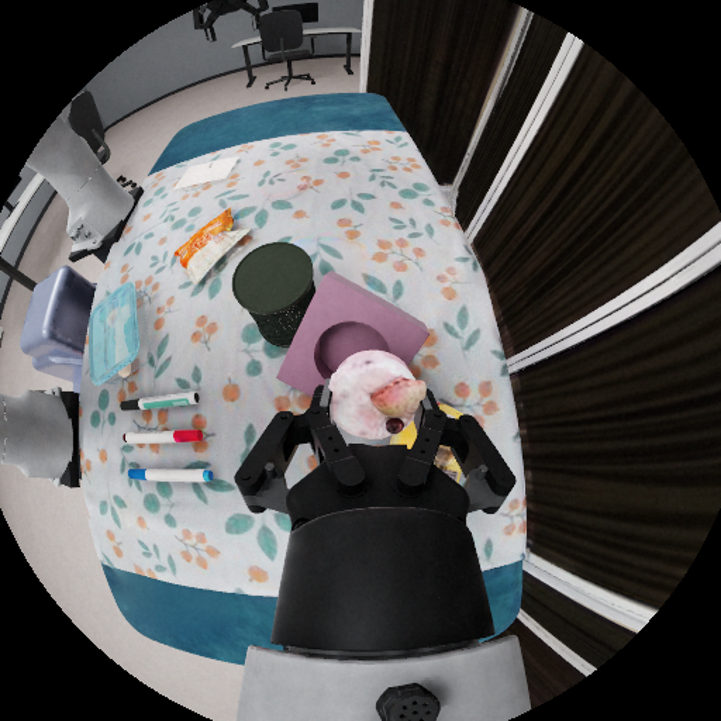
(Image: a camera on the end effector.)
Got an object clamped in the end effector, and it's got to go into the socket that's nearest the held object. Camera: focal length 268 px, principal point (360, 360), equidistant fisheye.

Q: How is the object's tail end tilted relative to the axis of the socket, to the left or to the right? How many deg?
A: right, 1 degree
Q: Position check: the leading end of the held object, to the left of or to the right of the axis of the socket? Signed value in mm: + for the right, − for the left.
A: +20
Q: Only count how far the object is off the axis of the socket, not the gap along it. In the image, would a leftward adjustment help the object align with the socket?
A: Yes
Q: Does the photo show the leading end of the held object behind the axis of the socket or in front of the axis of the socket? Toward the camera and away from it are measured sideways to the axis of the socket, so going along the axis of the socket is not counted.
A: behind
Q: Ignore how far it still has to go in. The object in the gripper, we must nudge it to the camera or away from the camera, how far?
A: To the camera, 4 mm.
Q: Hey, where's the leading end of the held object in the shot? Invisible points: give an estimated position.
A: (373, 384)
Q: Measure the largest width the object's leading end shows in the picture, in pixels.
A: 78 px
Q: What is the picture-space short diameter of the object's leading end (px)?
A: 66 px
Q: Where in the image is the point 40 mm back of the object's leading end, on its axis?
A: (372, 418)
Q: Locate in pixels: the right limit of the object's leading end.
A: (411, 389)
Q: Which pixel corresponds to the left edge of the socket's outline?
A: (314, 353)
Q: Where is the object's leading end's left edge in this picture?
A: (334, 380)
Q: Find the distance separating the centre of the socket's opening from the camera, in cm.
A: 23.9 cm
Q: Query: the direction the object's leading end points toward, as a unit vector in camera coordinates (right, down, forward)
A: [0.05, -0.47, 0.88]
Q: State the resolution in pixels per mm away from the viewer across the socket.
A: 1.0
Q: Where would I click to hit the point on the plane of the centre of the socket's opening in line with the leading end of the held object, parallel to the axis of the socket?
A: (374, 364)
